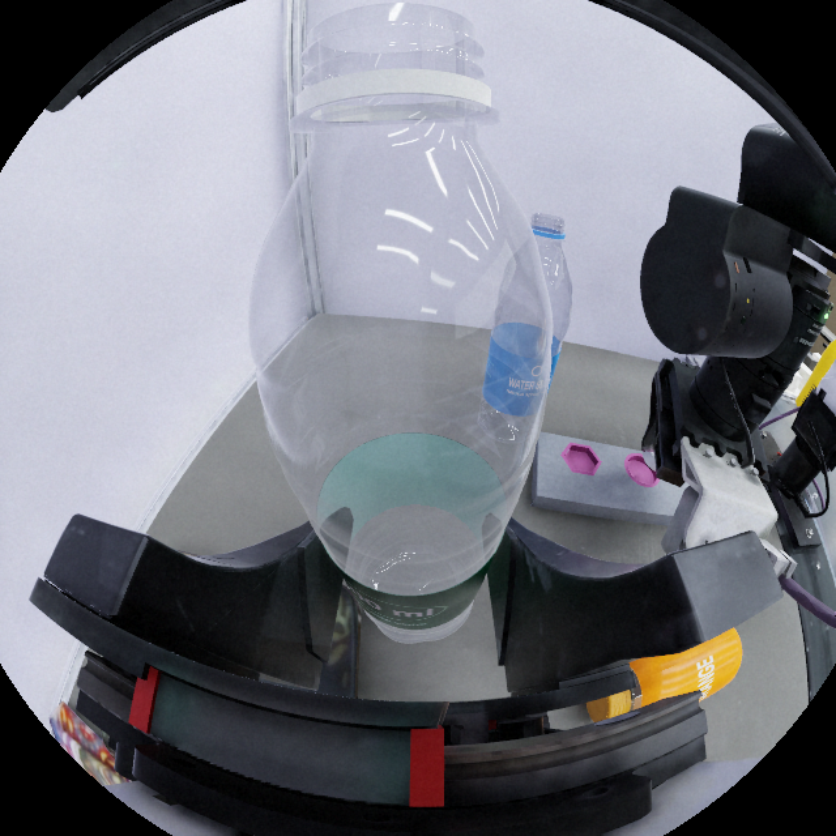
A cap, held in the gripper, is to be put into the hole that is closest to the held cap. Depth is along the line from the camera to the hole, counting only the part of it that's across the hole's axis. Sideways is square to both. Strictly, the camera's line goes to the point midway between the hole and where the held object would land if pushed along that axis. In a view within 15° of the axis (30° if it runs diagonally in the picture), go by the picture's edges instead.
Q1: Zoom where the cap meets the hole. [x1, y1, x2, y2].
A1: [580, 420, 720, 560]
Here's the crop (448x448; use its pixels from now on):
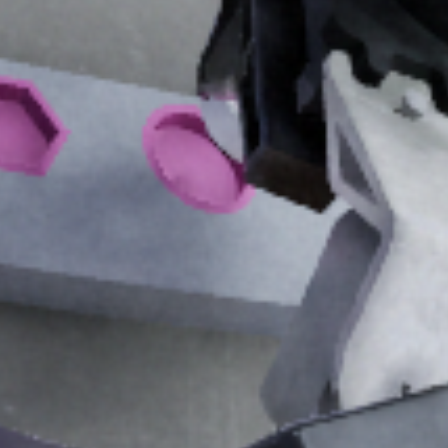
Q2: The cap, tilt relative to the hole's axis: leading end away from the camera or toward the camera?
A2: away
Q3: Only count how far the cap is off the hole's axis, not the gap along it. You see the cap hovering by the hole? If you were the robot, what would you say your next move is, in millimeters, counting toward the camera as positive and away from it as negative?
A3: -8.6 mm
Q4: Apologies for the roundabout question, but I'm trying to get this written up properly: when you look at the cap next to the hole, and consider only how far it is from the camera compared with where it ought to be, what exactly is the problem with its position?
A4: It's too close to the camera
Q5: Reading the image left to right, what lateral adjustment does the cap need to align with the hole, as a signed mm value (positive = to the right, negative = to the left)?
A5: -5.4 mm
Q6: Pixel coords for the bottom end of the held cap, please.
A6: (246, 121)
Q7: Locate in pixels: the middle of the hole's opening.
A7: (200, 157)
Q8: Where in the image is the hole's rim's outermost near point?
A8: (178, 187)
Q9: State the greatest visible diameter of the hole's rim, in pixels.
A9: 110 px
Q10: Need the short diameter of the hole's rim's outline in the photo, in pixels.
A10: 73 px
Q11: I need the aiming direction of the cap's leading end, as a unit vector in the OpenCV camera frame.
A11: [0.04, 0.68, 0.73]
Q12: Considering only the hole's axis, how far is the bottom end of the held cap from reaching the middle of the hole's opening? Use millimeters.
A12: 28.6 mm
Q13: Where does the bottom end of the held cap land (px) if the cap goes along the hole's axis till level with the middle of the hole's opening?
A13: (203, 181)
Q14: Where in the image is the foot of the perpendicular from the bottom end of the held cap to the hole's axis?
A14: (242, 96)
